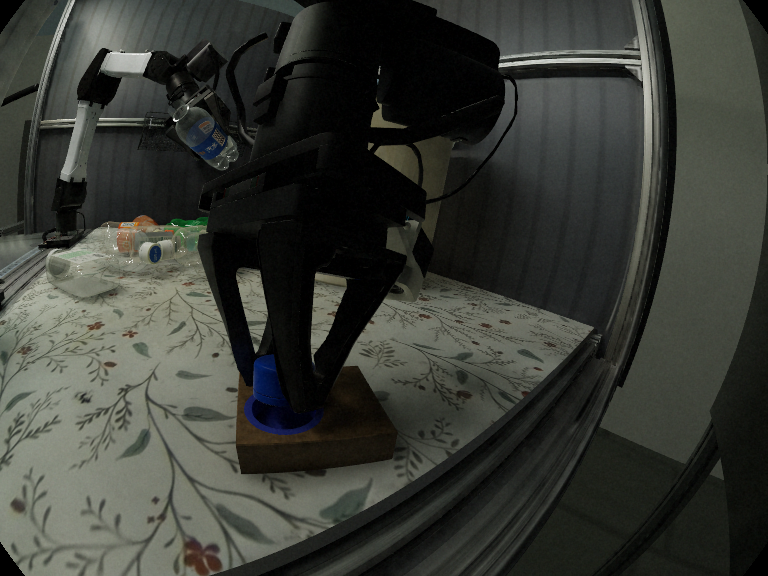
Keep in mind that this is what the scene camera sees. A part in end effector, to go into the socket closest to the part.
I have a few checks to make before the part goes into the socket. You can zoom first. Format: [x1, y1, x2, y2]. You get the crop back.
[230, 350, 340, 460]
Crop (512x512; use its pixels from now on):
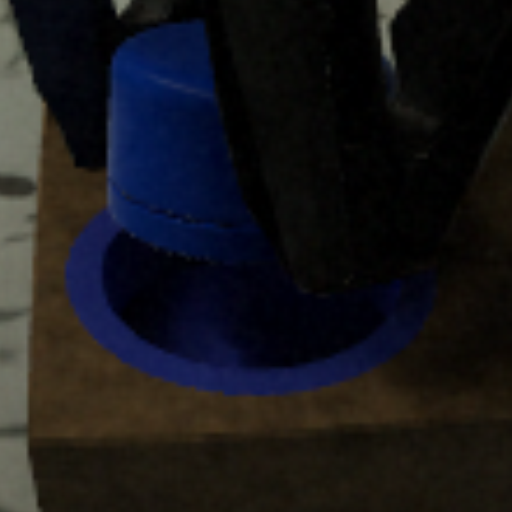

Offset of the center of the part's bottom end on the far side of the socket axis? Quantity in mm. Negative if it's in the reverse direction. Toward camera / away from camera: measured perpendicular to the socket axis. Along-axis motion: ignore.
+2.2

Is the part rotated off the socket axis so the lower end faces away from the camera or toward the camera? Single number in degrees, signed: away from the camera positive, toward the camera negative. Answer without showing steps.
-14

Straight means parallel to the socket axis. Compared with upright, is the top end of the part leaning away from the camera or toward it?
away

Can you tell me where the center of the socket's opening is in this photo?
(250, 271)

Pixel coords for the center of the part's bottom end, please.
(252, 210)

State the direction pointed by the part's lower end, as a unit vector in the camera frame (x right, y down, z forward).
[-0.08, 1.00, 0.01]

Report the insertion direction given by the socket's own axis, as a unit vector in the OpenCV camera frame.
[-0.13, 0.96, 0.25]

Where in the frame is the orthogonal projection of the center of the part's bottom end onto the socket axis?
(249, 222)

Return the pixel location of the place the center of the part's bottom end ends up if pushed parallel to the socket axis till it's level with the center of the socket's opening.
(253, 258)
